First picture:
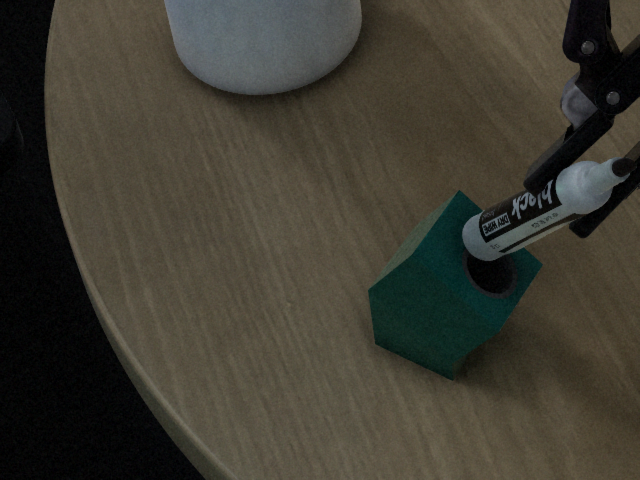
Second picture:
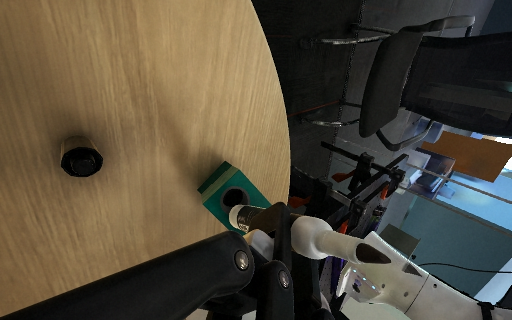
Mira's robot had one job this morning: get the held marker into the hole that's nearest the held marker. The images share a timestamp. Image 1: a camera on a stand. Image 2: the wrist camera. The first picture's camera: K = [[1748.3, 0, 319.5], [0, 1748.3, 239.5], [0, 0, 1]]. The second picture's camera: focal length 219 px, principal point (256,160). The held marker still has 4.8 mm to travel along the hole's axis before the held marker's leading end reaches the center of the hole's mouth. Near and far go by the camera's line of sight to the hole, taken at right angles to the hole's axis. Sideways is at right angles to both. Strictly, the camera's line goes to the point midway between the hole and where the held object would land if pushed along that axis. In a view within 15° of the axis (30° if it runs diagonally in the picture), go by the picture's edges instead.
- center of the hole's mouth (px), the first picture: (489,269)
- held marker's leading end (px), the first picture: (483,238)
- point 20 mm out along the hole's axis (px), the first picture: (517,249)
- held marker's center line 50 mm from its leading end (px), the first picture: (539,209)
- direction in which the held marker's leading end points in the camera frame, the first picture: [-0.31, 0.20, 0.93]
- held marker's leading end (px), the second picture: (239,216)
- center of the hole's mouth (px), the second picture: (235,200)
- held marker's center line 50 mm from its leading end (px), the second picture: (271,225)
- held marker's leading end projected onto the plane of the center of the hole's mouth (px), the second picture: (238,214)
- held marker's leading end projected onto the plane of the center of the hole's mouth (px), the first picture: (477,243)
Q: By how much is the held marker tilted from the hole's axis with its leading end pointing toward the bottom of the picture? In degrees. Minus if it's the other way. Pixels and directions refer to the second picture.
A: +11
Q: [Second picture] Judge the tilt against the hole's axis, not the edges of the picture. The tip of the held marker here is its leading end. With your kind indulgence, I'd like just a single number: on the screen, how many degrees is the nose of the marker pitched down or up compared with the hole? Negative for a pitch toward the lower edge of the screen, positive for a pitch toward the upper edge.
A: -11°
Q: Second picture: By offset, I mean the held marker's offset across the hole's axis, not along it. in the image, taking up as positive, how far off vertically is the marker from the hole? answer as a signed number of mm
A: -11 mm
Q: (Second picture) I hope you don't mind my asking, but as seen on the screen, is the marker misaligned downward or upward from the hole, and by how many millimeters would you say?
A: Downward, 11 mm
